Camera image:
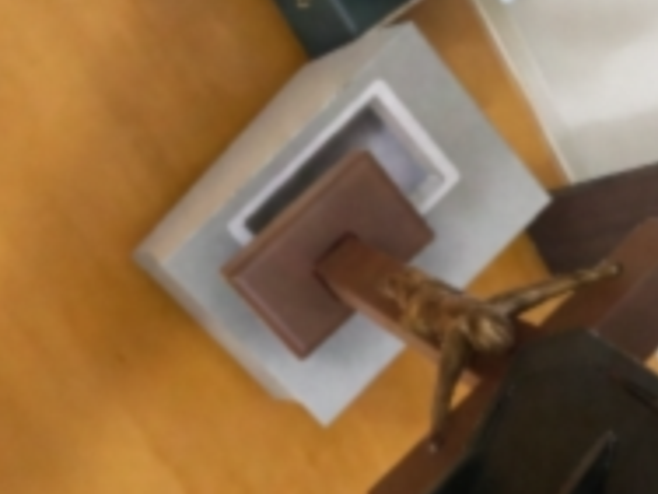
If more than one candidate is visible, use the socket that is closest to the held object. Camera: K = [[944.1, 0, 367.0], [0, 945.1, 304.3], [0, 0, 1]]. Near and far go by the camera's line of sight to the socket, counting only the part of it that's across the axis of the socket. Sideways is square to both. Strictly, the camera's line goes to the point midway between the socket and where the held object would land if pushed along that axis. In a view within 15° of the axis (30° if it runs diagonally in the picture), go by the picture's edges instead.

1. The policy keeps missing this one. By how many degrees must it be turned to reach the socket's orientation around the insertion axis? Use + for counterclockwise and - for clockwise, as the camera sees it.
2°

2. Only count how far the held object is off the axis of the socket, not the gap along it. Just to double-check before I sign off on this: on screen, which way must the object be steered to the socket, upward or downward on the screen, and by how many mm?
Upward, 16 mm

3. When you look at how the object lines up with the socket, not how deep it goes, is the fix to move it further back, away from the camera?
Yes

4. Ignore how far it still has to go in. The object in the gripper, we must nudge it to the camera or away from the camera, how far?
Away from the camera, 4 mm.
